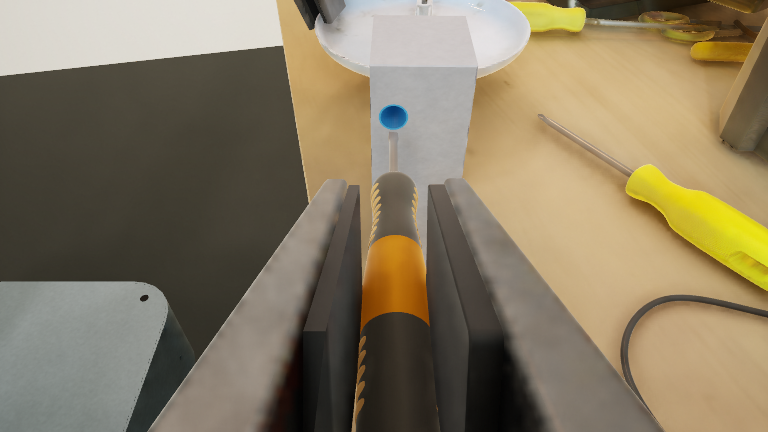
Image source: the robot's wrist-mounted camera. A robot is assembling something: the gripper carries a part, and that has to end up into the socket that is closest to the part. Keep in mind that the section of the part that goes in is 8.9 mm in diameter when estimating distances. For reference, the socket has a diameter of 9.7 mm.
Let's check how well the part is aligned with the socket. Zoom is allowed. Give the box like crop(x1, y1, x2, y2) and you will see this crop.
crop(330, 50, 480, 200)
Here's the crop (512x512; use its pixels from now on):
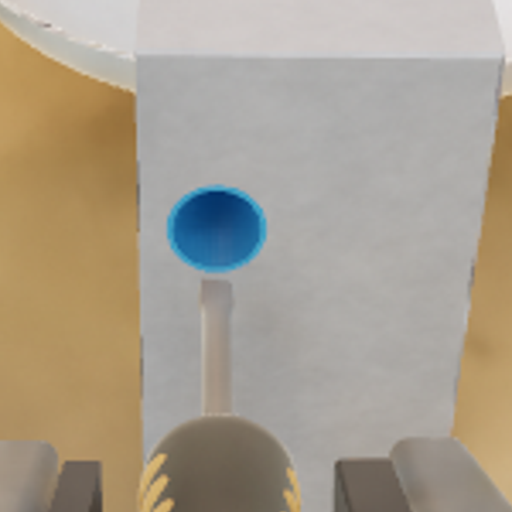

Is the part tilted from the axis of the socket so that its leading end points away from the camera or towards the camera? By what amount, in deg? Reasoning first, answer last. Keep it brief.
Leading end at (216, 283)
30 mm back along its center line: (219, 416)
If it were straight, that would be at (214, 472)
The difference has a component of 51.9 px towards the camera
At about 8.68 px/mm, that's 51.9 / 8.68 = 6.0 mm
Its rear end leans asin(6.0 / 30) = 12° that way, so its leading end points away from the camera
Final answer: away, 12°

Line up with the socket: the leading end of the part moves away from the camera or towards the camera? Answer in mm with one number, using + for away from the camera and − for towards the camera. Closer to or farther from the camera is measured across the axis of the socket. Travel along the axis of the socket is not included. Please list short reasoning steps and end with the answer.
Leading end at (216, 283), socket at (216, 229)
Gap along the axis ≈ 13.1 mm
Pushed straight in, it lands at (216, 214)
Its miss has a component of 15.5 px towards the camera
Scale that way ≈ 7.92 px/mm
Offset = 15.5 / 7.92 = 2.0 mm
Final answer: 2.0

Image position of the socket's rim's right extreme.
(261, 230)

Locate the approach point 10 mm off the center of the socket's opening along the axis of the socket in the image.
(216, 281)

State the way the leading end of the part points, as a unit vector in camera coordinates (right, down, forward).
[0.01, -0.53, 0.85]

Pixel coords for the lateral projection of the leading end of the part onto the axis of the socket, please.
(216, 299)
